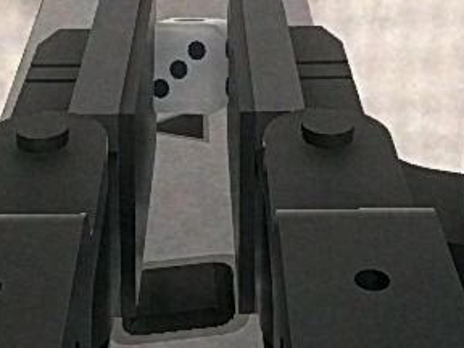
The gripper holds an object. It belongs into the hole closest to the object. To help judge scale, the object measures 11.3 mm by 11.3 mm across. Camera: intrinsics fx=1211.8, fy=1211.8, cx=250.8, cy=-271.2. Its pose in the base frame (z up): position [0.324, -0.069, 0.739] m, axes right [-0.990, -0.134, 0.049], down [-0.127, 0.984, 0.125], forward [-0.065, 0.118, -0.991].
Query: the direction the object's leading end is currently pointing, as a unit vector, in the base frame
[-0.12, 0.95, 0.28]
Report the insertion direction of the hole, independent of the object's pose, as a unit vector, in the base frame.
[-0.22, 0.98, 0.00]
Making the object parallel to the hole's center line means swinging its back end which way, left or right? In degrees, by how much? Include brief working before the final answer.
Leading end at (189, 109)
10 mm back along its center line: (189, 30)
If it were straight, that would be at (182, 35)
The difference has a component of 8.4 px right
At about 7.75 px/mm, that's 8.4 / 7.75 = 1.1 mm
Its back end leans asin(1.1 / 10) = 6° that way, so its leading end points left
=> 6° left
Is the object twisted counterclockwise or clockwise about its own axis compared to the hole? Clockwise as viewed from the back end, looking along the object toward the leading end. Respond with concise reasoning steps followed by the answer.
Across its leading end, its midline runs from (149, 108) to (230, 110)
Matched to the hole, that would run from (147, 110) to (231, 109)
So it's rolled about 13° clockwise
=> Clockwise
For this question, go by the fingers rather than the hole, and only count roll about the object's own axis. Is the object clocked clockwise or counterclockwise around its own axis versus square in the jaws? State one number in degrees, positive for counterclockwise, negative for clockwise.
-14
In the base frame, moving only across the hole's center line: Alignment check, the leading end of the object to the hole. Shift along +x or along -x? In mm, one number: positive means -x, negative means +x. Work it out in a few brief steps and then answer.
Move right ≈ -3.8 mm, along [-0.97, -0.22, -0.06]
Move farther from the camera ≈ 0.3 mm, along [0.06, 0.01, -1.00]
x: -3.8 × -0.97 + 0.3 × 0.06 = 3.7 mm
=> -3.7
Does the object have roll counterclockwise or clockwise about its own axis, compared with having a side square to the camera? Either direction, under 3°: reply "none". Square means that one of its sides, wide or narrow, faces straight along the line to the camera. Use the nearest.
Clockwise
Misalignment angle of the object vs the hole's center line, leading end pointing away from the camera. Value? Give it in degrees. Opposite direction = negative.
-16
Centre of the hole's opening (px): (179, 296)
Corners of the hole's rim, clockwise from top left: (126, 271), (232, 259), (236, 324), (120, 337)
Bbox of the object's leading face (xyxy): [137, 102, 239, 116]
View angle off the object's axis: 82°
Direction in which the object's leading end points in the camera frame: [0.01, 0.99, -0.16]
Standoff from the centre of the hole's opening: 25.7 mm
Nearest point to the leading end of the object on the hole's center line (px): (159, 112)
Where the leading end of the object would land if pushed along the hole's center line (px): (208, 294)
